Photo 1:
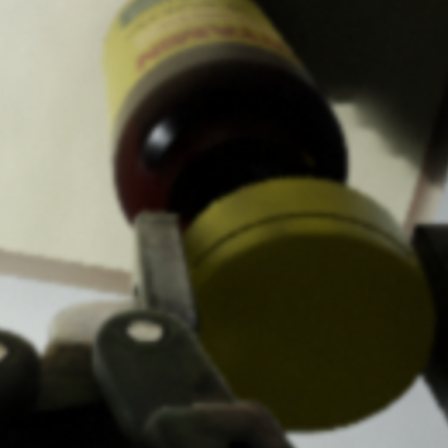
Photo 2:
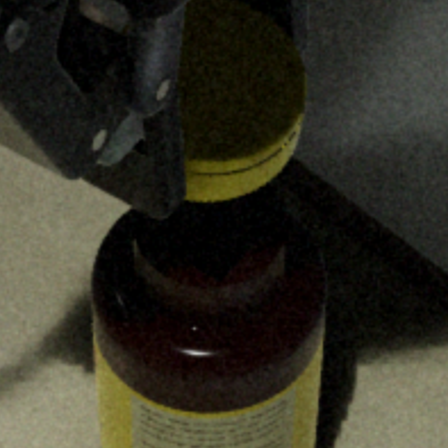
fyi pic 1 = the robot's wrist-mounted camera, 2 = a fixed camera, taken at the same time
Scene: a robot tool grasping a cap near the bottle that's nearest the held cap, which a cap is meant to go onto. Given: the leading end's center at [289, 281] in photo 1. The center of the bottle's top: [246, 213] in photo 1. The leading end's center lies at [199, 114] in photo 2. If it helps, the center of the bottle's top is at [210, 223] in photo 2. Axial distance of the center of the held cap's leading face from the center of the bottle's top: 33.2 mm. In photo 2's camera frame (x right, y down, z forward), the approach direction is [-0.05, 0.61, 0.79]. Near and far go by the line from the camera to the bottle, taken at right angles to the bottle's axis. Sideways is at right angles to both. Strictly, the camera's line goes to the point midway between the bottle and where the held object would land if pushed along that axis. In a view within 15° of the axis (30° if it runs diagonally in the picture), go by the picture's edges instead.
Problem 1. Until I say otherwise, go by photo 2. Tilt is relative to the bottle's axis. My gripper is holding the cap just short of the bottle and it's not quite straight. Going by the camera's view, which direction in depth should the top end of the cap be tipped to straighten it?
Away from the camera

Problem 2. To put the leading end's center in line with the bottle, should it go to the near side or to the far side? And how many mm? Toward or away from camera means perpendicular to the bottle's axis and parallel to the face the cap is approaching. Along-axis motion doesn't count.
3 mm to the near side

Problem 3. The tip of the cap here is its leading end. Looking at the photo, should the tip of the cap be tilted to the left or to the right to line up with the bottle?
To the right.

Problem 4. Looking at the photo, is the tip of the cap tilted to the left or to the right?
To the left.

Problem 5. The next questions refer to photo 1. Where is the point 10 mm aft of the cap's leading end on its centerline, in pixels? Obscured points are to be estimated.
[300, 320]

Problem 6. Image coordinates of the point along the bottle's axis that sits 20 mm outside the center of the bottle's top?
[265, 262]

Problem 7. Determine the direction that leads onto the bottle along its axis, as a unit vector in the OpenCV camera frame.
[0.03, -0.28, 0.96]

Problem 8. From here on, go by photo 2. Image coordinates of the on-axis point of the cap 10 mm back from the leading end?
[205, 87]

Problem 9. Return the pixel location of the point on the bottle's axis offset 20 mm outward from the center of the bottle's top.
[210, 166]

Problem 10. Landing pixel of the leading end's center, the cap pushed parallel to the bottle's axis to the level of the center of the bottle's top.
[199, 211]

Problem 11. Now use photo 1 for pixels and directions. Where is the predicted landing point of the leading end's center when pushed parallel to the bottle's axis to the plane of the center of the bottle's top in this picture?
[254, 196]

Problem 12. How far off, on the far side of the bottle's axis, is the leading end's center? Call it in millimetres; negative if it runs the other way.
-3
